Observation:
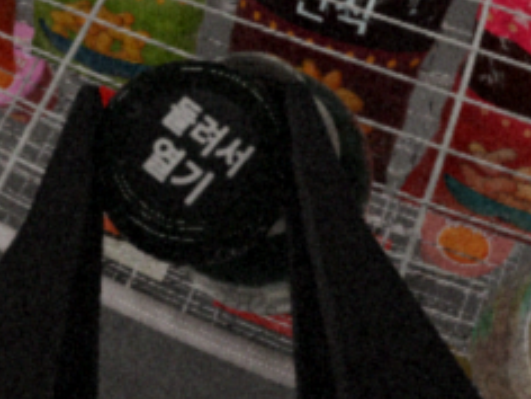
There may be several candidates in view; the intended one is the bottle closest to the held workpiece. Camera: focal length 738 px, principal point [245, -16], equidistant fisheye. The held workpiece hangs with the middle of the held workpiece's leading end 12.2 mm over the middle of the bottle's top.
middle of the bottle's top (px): [244, 115]
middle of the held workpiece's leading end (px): [193, 173]
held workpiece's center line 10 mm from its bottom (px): [192, 159]
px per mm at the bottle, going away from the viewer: 4.3
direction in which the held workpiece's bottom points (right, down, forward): [-0.06, 0.49, 0.87]
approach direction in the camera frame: [0.07, 0.50, 0.87]
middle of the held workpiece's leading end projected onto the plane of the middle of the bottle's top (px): [200, 188]
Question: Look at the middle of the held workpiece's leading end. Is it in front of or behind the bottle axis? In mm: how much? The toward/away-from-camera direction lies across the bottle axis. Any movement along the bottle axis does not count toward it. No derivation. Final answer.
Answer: in front, 12.6 mm
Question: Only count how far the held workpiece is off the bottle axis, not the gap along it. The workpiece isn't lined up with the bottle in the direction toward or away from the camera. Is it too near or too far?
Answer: Too near
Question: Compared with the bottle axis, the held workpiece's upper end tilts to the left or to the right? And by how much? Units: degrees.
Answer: right, 7°
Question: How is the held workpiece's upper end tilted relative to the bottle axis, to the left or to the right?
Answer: right
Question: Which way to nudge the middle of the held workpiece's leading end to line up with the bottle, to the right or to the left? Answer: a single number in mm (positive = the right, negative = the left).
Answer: +14.0
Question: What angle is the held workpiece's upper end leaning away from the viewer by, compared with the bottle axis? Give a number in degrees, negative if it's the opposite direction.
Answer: -3
